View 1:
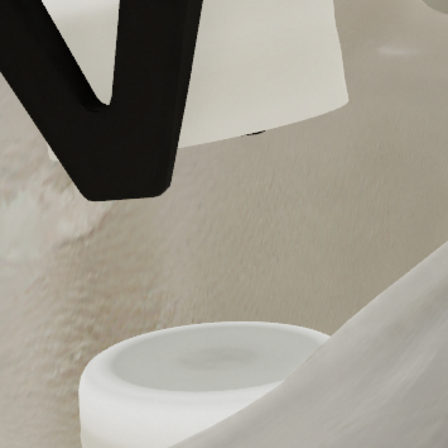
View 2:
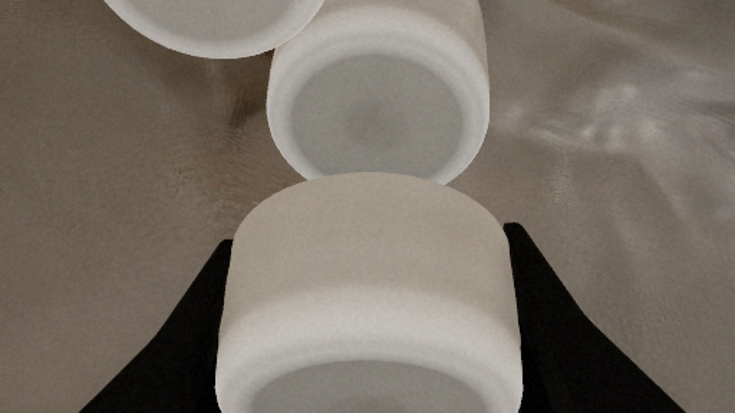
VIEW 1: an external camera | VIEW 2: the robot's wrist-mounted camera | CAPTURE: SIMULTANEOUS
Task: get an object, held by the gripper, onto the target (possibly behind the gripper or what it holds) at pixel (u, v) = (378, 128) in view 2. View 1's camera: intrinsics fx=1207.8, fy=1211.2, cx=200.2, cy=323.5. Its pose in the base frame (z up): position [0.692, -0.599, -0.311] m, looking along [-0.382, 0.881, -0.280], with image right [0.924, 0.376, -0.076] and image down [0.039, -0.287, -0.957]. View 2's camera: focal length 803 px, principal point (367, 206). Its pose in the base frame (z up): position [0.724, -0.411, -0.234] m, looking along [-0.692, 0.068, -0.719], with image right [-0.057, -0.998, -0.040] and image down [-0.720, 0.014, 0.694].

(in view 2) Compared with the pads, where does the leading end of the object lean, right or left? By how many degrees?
Right, 1°
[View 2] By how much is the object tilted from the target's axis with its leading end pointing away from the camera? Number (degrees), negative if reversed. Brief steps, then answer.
Leading end at (370, 264)
30 mm back along its center line: (368, 408)
If it were straight, that would be at (364, 398)
The difference has a component of 10.7 px away from the camera
At about 3.25 px/mm, that's 10.7 / 3.25 = 3.3 mm
Its tail end leans asin(3.3 / 30) = 6° that way, so its leading end points towards the camera
Answer: -6
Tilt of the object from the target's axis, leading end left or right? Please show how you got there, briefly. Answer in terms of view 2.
Leading end at (370, 264)
30 mm back along its center line: (368, 408)
If it were straight, that would be at (364, 398)
The difference has a component of 5.0 px right
At about 5.93 px/mm, that's 5.0 / 5.93 = 0.8 mm
Its tail end leans asin(0.8 / 30) = 2° that way, so its leading end points left
Answer: Left
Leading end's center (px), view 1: (198, 127)
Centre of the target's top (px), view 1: (215, 355)
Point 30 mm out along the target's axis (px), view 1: (203, 196)
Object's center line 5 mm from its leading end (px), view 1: (192, 99)
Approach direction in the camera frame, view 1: [0.08, 0.96, 0.28]
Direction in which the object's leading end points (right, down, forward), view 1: [0.19, 0.95, 0.25]
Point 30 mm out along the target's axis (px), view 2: (373, 219)
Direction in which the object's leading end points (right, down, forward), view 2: [0.01, -0.77, 0.64]
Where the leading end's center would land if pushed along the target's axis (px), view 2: (377, 128)
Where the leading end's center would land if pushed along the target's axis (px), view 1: (215, 354)
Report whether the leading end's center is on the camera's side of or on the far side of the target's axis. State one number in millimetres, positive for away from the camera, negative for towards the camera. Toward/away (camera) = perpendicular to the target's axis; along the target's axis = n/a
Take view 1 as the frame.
0.2
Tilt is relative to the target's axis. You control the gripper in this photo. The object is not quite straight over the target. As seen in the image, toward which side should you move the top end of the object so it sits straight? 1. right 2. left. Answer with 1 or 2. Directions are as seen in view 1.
1
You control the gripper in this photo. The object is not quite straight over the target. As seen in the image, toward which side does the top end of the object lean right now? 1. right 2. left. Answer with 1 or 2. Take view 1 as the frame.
2
